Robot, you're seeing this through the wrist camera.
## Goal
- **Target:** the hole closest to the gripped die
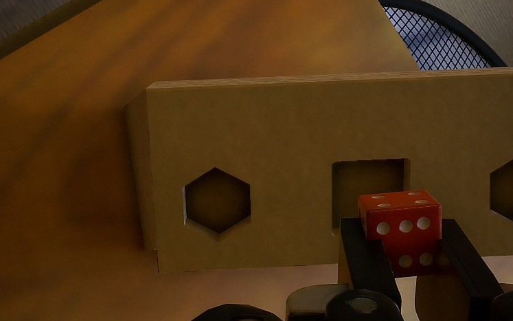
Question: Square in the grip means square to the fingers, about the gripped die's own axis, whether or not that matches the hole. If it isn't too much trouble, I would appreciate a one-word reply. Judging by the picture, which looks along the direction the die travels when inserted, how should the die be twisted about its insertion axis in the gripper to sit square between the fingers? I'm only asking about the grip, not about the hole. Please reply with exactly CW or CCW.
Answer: CW
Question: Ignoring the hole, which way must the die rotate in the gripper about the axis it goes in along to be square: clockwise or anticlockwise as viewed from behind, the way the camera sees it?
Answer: clockwise
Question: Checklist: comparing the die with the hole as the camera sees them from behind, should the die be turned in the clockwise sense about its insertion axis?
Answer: Yes
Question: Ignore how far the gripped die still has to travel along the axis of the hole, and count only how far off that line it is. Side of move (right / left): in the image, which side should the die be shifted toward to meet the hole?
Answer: Right
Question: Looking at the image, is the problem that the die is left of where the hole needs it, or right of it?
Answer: It's left of it.
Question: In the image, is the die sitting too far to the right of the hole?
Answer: No
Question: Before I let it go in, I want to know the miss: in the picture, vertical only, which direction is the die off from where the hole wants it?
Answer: Up
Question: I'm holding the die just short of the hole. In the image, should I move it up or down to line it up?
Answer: down
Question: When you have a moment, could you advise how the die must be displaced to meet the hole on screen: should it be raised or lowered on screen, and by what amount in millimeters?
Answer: Lowered, 2.7 mm
